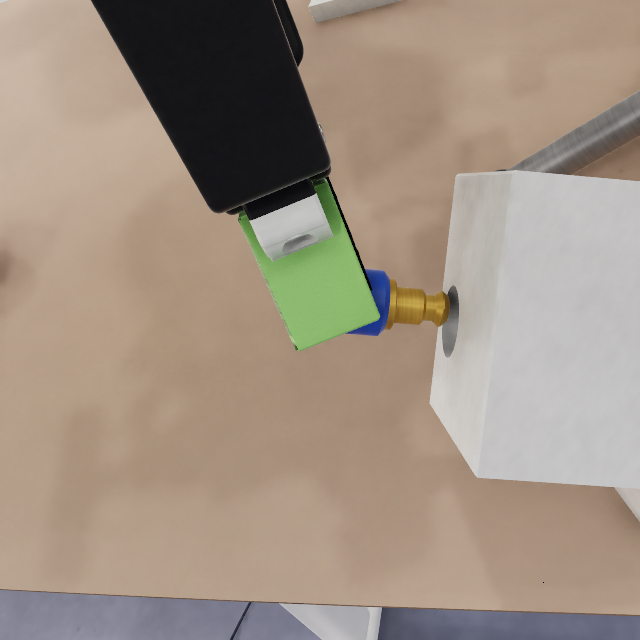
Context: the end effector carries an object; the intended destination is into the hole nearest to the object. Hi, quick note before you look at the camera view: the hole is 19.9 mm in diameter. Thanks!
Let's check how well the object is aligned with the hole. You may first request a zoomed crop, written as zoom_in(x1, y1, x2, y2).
zoom_in(330, 230, 510, 410)
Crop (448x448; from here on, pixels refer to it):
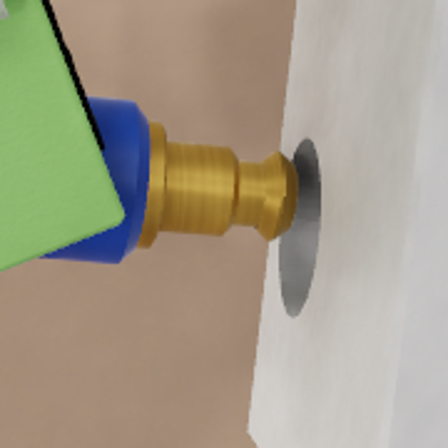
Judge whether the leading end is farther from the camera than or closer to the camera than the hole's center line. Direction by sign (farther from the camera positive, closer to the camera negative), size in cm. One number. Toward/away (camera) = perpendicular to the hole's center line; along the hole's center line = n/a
-0.1
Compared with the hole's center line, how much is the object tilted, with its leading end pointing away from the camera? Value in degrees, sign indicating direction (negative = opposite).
1
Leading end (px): (290, 197)
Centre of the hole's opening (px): (299, 228)
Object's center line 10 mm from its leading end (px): (200, 189)
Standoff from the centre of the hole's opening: 0.1 cm
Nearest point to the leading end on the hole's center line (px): (285, 227)
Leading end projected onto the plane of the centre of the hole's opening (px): (303, 198)
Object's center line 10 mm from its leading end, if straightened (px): (200, 190)
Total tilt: 2°
